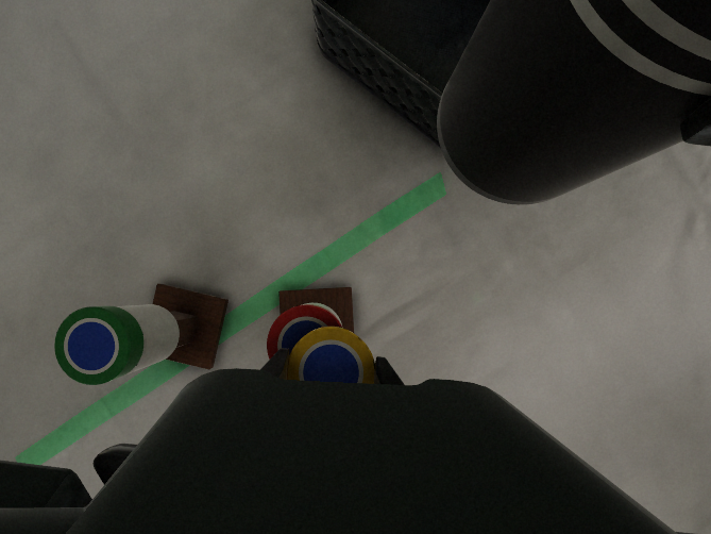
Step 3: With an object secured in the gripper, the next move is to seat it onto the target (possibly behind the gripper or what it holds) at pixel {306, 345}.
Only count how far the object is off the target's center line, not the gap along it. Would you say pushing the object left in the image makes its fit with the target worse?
No

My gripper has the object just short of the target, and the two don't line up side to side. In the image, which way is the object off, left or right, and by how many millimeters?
Right, 12.3 mm

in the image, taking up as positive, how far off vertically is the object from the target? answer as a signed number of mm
-10.2 mm

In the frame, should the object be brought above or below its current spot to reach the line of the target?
Above

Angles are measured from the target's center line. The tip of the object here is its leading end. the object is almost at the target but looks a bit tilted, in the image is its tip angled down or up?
its tip is angled down.
